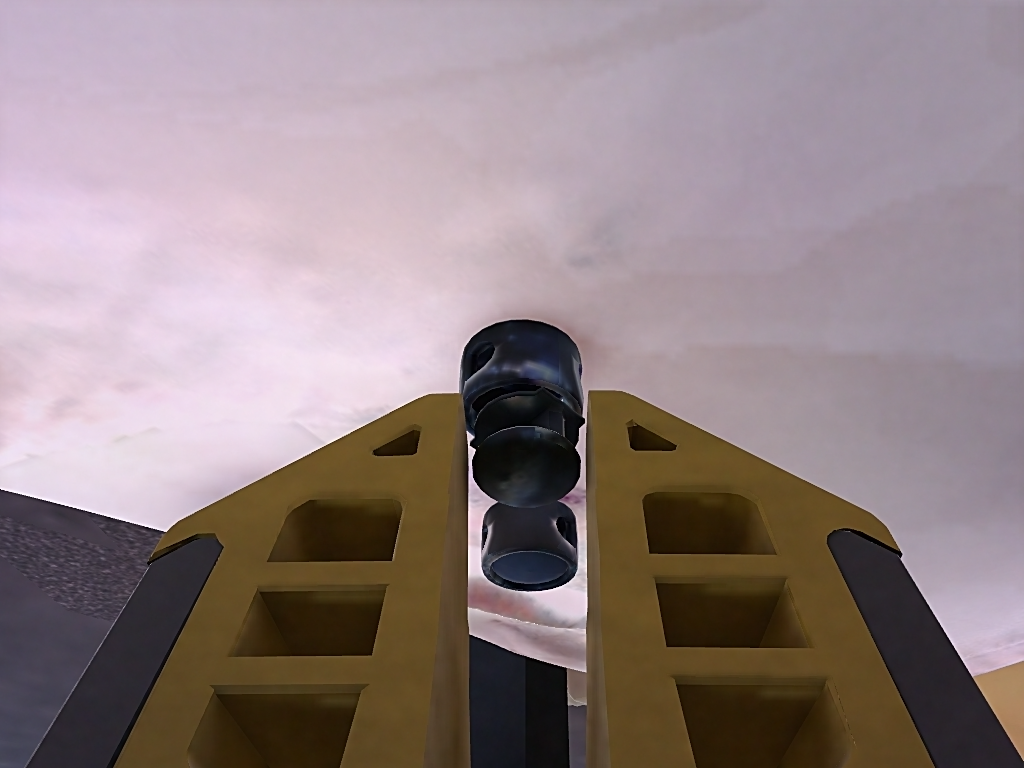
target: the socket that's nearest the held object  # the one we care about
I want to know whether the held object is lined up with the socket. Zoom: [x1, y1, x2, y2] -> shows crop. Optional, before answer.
[450, 310, 650, 510]
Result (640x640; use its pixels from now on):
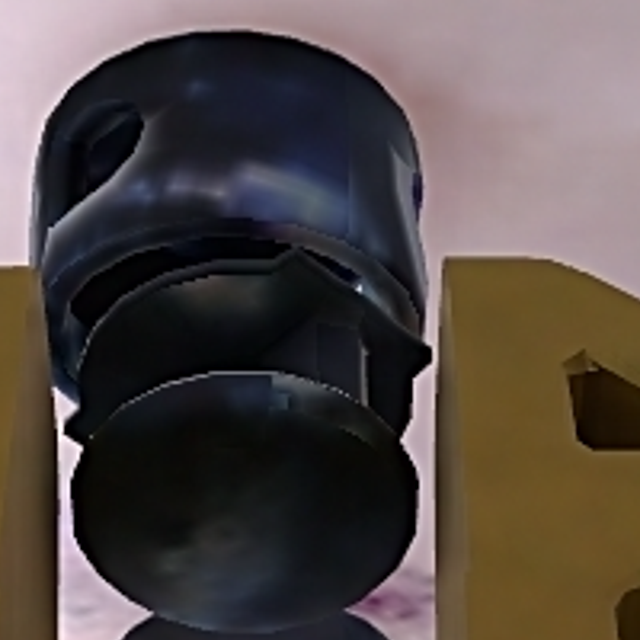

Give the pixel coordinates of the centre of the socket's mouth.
(227, 343)

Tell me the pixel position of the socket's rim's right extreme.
(391, 343)

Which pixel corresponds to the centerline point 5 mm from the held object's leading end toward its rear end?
(244, 472)

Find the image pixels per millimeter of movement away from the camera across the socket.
14.7

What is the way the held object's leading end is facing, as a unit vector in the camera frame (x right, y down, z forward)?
[0.02, -0.66, 0.75]

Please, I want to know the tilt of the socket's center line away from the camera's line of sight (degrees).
53

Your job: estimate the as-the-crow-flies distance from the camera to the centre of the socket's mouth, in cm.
11.7 cm

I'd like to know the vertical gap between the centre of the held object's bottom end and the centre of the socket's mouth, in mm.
3.5

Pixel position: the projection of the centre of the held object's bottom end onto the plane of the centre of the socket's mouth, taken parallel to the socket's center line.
(245, 309)

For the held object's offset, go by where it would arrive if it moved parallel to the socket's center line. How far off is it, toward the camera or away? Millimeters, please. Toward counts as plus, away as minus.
+2.3 mm

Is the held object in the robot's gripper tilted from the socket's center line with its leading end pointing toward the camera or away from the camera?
Away
